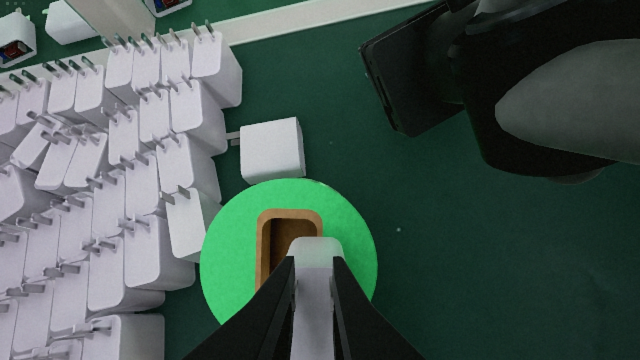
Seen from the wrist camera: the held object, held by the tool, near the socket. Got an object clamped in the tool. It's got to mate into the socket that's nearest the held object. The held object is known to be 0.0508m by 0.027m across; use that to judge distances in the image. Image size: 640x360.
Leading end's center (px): [315, 285]
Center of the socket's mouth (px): [288, 267]
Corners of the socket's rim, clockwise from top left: [262, 217], [317, 219], [314, 317], [259, 316]
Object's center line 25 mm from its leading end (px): [314, 305]
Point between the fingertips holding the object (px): [313, 269]
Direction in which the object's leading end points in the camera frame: [0.00, -0.04, 1.00]
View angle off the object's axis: 20 degrees
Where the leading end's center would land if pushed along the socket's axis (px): [315, 280]
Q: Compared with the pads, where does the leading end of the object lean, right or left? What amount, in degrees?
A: 0 degrees
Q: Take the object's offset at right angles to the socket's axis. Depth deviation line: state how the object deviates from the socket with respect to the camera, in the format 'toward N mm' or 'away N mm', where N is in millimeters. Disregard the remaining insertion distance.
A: away 4.0 mm
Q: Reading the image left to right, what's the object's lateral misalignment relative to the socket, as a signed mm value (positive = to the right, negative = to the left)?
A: +15.9 mm
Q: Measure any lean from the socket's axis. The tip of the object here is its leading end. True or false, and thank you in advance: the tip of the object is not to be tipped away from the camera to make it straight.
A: False
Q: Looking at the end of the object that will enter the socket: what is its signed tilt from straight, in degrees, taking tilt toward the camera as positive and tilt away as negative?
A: 2°
